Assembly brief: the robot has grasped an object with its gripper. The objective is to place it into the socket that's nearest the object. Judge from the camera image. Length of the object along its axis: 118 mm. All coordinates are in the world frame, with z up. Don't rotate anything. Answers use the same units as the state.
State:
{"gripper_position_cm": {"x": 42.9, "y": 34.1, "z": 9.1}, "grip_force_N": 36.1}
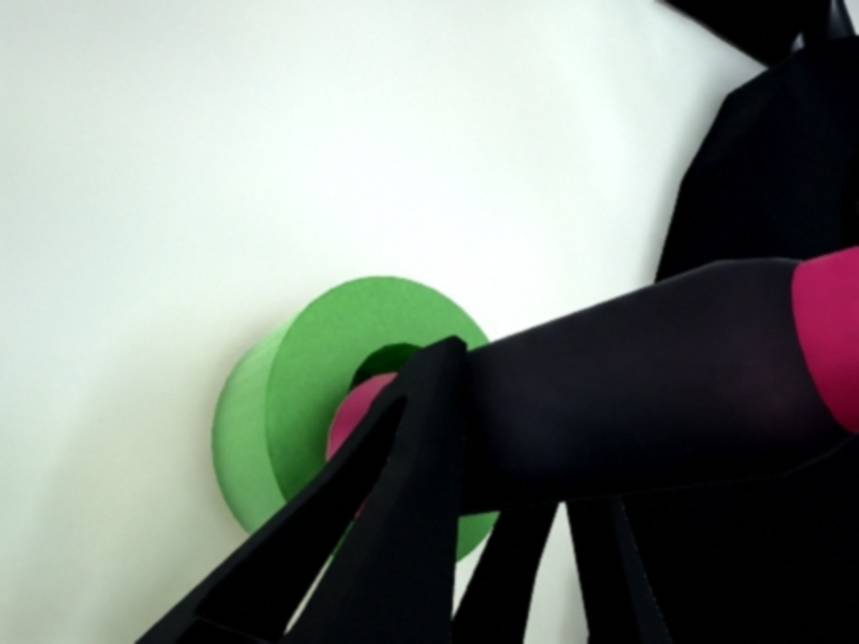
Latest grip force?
36.1 N
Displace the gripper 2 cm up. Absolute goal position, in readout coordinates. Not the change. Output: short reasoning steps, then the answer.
Now at {"x": 42.9, "y": 34.1, "z": 9.1}
Move by {"x": 0.0, "y": 0.0, "z": 2.0}
x: 42.9 + 0.0 = 42.9
y: 34.1 + 0.0 = 34.1
z: 9.1 + 2.0 = 11.1
So: {"x": 42.9, "y": 34.1, "z": 11.1}
